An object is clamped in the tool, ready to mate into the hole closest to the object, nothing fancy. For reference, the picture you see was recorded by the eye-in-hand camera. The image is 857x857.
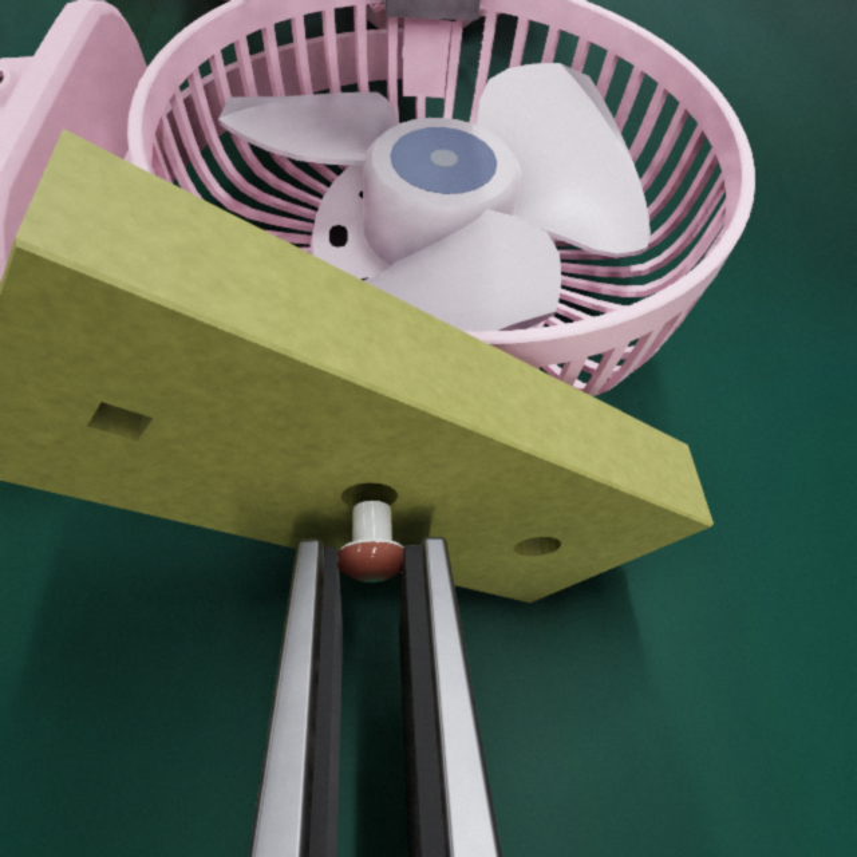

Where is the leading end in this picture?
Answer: [372, 509]
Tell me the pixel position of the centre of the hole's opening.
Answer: [369, 496]
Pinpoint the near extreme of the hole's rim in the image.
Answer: [369, 482]
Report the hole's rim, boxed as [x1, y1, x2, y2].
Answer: [341, 482, 397, 509]
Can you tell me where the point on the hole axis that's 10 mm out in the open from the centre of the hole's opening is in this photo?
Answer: [370, 549]
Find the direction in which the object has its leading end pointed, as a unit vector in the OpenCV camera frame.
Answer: [-0.06, -0.83, 0.56]
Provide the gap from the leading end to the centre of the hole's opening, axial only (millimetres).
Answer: 2 mm
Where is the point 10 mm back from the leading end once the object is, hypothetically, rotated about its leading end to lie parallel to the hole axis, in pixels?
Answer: [372, 562]
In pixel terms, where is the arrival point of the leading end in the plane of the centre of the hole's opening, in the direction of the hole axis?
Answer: [371, 500]
